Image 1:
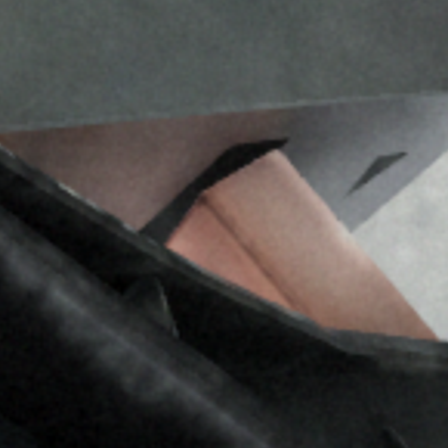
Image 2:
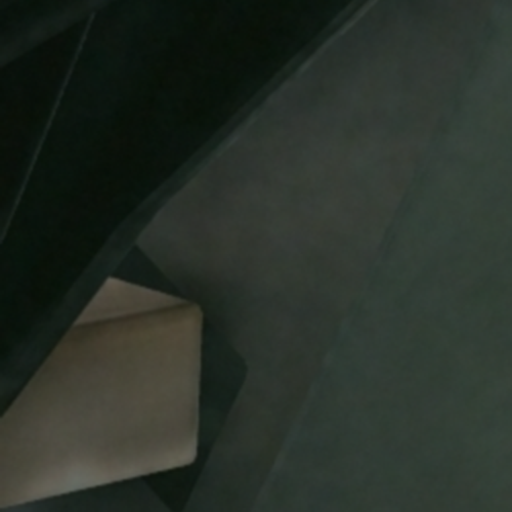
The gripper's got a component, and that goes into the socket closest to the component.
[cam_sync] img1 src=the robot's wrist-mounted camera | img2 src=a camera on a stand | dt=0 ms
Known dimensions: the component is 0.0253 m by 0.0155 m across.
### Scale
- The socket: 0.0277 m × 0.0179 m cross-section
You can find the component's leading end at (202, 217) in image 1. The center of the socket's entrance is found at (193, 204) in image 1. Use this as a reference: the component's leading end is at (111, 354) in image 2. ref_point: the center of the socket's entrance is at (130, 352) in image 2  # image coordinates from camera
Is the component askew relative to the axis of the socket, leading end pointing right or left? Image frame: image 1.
left
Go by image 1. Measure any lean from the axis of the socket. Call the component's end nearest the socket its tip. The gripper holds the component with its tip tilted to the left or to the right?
The tip is tilted to the left.
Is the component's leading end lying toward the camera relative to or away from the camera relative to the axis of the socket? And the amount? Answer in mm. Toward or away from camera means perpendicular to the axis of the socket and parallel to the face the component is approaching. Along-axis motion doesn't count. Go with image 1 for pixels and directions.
0 mm
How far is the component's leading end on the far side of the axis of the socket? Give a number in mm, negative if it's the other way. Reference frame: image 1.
0
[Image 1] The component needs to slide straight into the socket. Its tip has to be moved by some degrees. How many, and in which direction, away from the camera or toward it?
2 degrees, away from the camera.
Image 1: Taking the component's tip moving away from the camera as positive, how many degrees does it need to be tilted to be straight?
2°
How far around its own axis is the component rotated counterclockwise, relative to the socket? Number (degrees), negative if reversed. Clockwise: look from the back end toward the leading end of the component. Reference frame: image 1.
+25
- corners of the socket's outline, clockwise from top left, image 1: (93, 272), (231, 145), (292, 137), (160, 256)
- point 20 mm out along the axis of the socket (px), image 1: (278, 324)
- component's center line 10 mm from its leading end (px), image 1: (249, 273)
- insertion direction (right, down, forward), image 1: [-0.55, -0.80, 0.25]
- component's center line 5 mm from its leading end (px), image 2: (70, 363)
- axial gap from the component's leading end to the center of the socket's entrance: 2 mm
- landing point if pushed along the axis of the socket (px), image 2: (128, 353)
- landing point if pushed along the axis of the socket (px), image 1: (193, 205)
